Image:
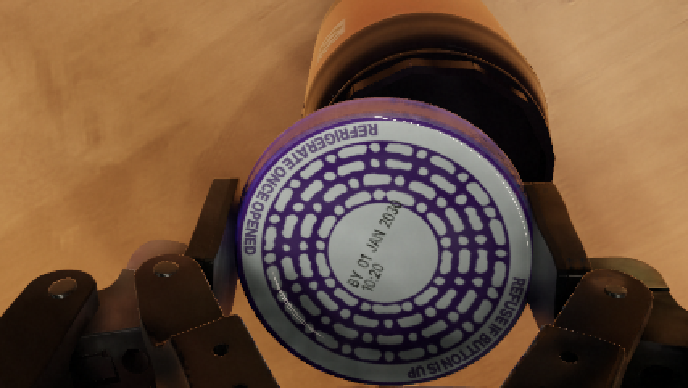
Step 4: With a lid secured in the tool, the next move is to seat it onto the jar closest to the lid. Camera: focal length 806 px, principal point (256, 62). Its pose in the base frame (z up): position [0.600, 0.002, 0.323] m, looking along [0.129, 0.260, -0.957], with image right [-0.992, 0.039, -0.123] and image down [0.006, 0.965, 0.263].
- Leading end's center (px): (381, 236)
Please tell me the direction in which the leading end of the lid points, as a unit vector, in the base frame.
[0.00, 0.02, -1.00]
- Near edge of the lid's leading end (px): (361, 97)
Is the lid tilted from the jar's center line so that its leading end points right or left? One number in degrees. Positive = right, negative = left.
0
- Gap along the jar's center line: 24 mm
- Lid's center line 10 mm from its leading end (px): (382, 257)
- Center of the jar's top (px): (433, 177)
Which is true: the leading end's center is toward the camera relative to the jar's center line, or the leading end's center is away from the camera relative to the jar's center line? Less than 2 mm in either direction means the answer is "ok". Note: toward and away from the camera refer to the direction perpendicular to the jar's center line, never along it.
Away
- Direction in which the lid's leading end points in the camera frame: [0.13, -0.25, 0.96]
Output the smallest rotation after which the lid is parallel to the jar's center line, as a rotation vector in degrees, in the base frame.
[-1, 0, 0]
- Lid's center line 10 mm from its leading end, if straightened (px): (383, 258)
